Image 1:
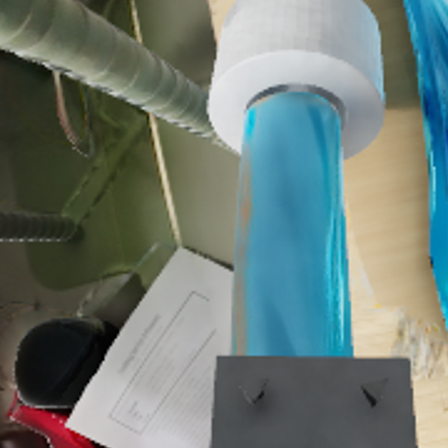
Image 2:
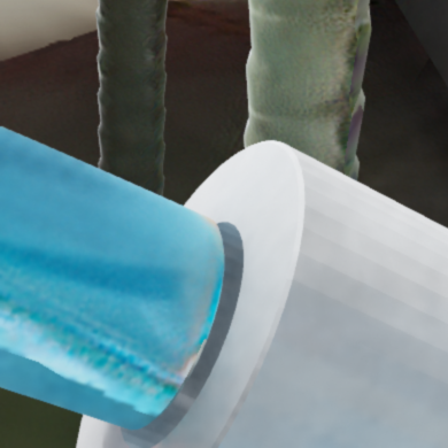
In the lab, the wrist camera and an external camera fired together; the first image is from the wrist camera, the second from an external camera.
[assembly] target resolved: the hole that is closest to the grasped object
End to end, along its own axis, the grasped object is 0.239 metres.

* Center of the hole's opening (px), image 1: (295, 116)
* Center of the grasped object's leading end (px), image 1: (291, 118)
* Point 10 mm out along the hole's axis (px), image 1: (294, 135)
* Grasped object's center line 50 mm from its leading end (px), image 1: (292, 226)
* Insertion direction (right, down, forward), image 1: [0.04, -0.91, 0.41]
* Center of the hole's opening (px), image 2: (179, 332)
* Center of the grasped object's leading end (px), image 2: (174, 322)
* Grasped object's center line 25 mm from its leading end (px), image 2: (32, 269)
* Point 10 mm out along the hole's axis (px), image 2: (125, 309)
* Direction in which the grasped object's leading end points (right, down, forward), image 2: [0.80, 0.39, 0.45]
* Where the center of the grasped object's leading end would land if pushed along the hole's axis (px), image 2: (180, 324)
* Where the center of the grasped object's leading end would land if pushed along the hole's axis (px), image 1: (291, 116)
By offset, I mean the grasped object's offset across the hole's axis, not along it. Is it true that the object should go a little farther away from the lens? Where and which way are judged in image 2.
No
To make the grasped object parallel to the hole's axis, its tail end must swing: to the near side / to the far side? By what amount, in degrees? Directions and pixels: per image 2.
Far side, 1.2°
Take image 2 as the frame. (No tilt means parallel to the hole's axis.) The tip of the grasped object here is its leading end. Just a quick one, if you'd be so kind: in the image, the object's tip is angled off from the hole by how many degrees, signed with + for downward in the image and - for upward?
-3.2°
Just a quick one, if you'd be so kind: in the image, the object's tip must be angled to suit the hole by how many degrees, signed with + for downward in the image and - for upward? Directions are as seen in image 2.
+3.2°
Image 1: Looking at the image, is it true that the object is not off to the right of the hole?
Yes
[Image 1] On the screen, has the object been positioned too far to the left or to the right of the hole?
It has been positioned too far to the left.
